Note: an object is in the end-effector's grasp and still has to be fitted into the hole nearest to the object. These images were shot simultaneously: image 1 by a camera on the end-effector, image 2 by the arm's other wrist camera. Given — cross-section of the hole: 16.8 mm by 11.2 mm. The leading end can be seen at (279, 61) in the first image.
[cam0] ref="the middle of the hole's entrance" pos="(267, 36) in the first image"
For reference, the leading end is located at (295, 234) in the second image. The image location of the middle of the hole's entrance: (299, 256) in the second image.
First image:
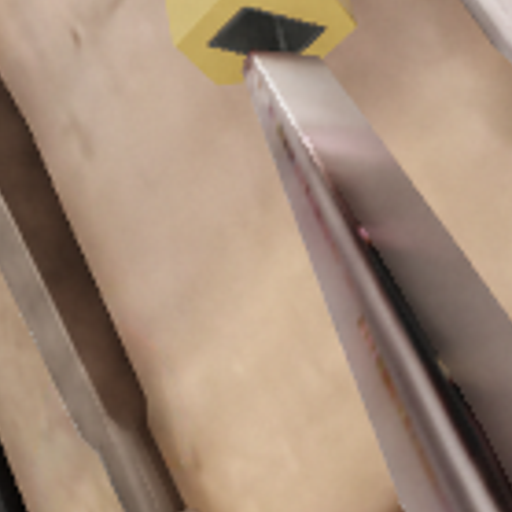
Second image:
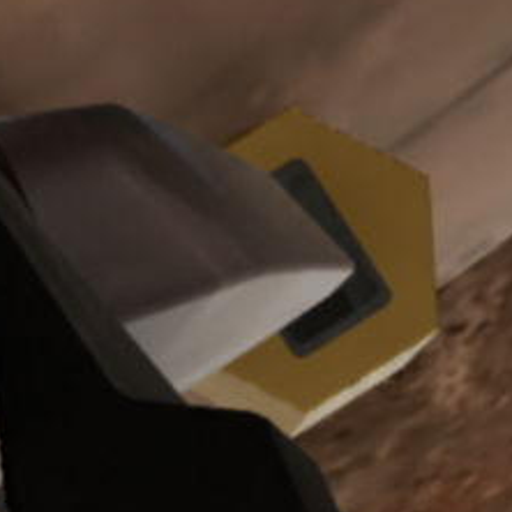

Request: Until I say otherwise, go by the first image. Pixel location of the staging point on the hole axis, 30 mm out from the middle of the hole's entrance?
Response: (301, 180)
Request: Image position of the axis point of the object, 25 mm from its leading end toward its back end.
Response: (327, 153)
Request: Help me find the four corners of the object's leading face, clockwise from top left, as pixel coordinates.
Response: (247, 45), (320, 52), (310, 75), (237, 70)
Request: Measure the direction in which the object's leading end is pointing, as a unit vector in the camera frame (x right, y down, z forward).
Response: [-0.32, -0.55, 0.77]
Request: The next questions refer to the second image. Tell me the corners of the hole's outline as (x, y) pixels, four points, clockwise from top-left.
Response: (216, 220), (300, 168), (382, 293), (297, 347)
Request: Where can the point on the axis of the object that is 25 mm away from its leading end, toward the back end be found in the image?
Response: (251, 244)
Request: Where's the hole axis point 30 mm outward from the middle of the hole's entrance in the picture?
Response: (317, 209)
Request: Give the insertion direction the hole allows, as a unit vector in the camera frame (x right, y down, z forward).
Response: [-0.01, 0.23, 0.97]
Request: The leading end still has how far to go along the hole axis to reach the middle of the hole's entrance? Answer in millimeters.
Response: 4.9 mm
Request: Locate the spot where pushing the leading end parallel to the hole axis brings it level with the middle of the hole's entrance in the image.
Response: (292, 241)
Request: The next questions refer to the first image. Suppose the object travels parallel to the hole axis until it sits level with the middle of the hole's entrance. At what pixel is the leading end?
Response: (274, 39)
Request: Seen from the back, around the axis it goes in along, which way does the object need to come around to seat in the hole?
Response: Clockwise
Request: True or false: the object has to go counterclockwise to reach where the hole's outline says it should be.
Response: False.
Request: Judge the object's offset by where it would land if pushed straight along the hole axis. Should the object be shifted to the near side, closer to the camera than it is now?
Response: Yes
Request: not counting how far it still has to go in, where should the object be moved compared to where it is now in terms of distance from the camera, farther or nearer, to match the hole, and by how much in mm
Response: nearer, 1.5 mm
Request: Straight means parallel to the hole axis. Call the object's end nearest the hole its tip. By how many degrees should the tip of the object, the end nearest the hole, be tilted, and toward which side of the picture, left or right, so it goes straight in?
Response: 10° to the right
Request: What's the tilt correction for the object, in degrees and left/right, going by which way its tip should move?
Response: 10° right
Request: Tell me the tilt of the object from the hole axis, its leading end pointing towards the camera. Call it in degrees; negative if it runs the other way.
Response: -15
